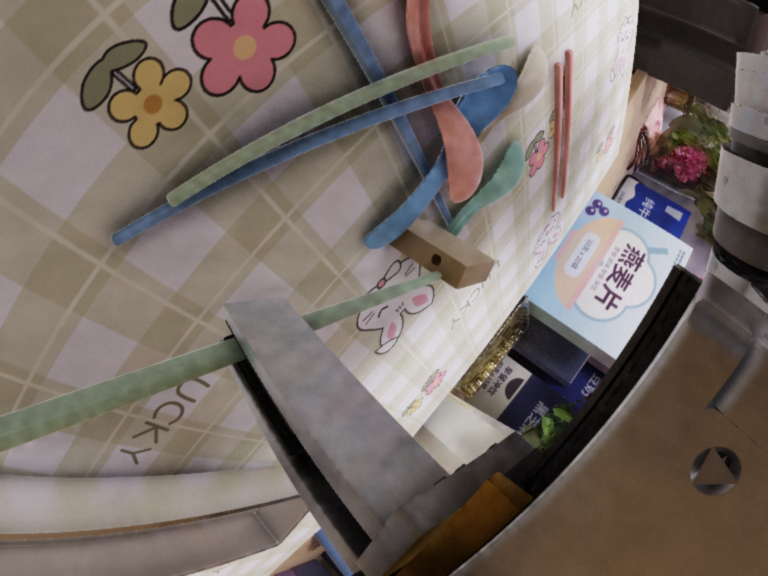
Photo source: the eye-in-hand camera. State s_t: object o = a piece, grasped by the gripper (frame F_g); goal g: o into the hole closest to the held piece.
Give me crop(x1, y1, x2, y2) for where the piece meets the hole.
crop(380, 210, 480, 310)
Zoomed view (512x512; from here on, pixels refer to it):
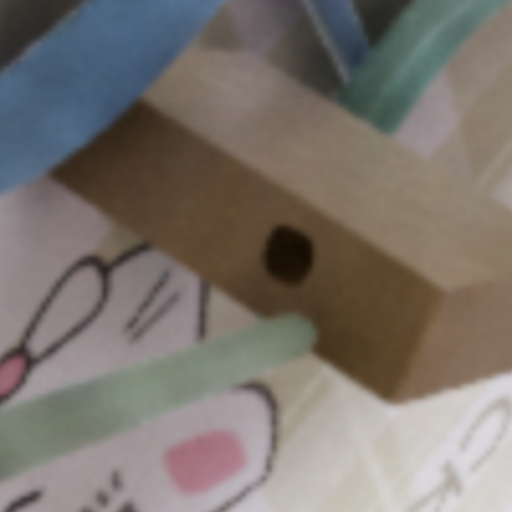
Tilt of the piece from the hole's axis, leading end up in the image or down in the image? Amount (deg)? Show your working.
Leading end at [299, 334]
50 mm back along its center line: [41, 429]
If it were straight, that would be at [9, 397]
The difference has a component of 37.6 px down in the image
At about 10.76 px/mm, that's 37.6 / 10.76 = 3.5 mm
Its tail end leans asin(3.5 / 50) = 4° that way, so its leading end points up in the image
Answer: up, 4°
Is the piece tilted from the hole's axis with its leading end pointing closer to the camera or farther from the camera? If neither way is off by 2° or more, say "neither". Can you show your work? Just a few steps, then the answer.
Leading end at [299, 334]
50 mm back along its center line: [41, 429]
If it were straight, that would be at [9, 397]
The difference has a component of 24.5 px closer to the camera
At about 8.06 px/mm, that's 24.5 / 8.06 = 3.0 mm
Its tail end leans asin(3.0 / 50) = 3° that way, so its leading end points farther from the camera
Answer: farther
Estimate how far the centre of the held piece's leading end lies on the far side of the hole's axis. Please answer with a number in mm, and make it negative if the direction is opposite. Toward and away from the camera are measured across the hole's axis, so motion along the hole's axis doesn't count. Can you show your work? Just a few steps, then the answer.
Leading end at [299, 334], hole at [288, 255]
Gap along the axis ≈ 2.3 mm
Pushed straight in, it lands at [310, 331]
Its miss has a component of 7.8 px closer to the camera
Scale that way ≈ 7.34 px/mm
Offset = 7.8 / 7.34 = 1.1 mm
Answer: -1.1
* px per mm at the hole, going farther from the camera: 7.3
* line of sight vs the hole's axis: 33°
